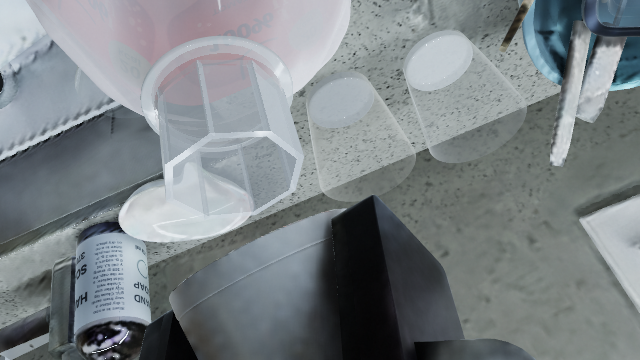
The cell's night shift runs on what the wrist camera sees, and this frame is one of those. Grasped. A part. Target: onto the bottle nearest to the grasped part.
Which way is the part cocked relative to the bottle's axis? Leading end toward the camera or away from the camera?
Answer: Toward
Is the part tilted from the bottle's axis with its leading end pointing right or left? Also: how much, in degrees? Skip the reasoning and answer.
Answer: 13 degrees left
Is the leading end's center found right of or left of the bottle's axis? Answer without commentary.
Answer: Right
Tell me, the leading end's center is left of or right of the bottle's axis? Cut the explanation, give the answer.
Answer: Right
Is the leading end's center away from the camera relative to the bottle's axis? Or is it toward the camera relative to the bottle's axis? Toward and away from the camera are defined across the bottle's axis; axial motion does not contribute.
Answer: Toward
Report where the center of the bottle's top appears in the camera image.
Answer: (235, 178)
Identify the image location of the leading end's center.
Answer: (263, 254)
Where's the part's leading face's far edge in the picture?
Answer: (259, 271)
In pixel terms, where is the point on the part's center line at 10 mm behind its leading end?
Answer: (289, 310)
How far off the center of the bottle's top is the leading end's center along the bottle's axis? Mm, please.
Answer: 20.3 mm
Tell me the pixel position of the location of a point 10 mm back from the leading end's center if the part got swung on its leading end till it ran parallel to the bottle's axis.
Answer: (275, 309)
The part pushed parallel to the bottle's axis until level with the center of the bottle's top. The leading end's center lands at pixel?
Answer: (243, 161)
